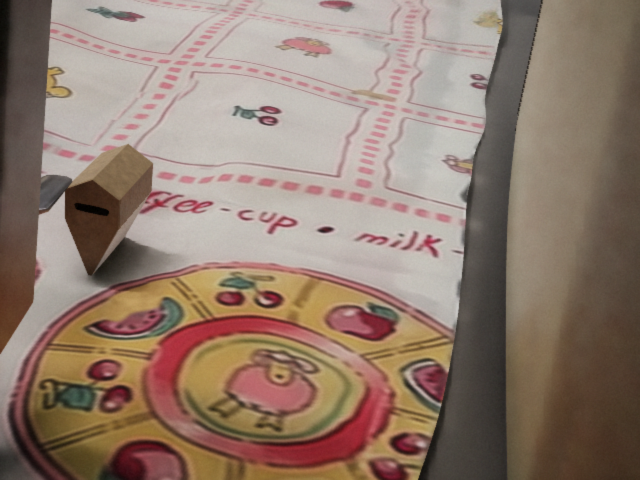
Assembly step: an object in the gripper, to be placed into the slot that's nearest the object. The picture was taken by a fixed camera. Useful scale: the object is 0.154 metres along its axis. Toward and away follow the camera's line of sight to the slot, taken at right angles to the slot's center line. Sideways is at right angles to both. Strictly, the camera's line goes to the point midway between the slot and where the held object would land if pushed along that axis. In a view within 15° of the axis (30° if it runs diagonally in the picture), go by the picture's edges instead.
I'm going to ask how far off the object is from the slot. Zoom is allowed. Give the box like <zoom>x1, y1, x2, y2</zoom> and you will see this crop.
<zoom>0, 70, 180, 250</zoom>
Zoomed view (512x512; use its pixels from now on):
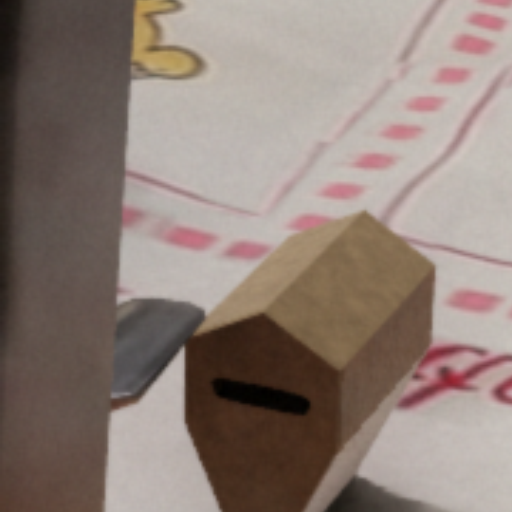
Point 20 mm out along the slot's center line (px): x=158, y=505
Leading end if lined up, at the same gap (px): x=256, y=401
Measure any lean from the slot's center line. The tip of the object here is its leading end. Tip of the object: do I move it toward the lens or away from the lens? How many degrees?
Toward the lens, 8.6°
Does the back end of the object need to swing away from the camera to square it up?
Yes
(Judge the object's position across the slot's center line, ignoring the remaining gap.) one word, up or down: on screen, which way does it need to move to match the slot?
down
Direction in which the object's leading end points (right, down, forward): [0.06, -0.39, 0.92]
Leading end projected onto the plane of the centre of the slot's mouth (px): x=176, y=296
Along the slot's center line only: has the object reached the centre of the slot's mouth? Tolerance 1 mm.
Yes
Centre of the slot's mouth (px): x=260, y=396
